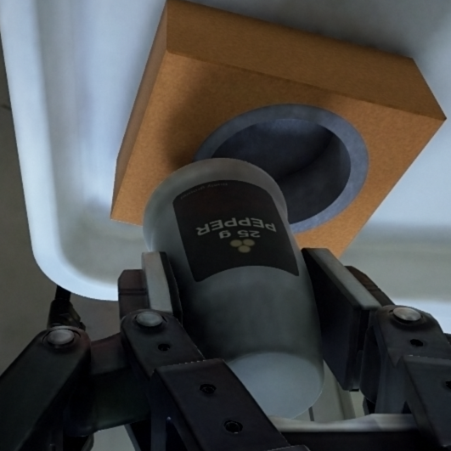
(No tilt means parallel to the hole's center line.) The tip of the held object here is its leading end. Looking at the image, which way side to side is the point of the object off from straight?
Left
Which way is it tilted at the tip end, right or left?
left
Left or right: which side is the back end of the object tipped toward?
Right
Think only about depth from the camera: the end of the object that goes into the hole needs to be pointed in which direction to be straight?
Toward the camera
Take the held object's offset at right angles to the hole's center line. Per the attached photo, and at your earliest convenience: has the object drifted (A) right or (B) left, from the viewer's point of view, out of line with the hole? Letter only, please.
B
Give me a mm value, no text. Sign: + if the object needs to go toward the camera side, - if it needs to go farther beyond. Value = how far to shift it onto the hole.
1.5
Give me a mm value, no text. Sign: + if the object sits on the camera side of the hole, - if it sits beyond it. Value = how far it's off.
-1.5
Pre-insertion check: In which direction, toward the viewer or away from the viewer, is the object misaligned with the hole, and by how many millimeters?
Away from the viewer, 1.5 mm
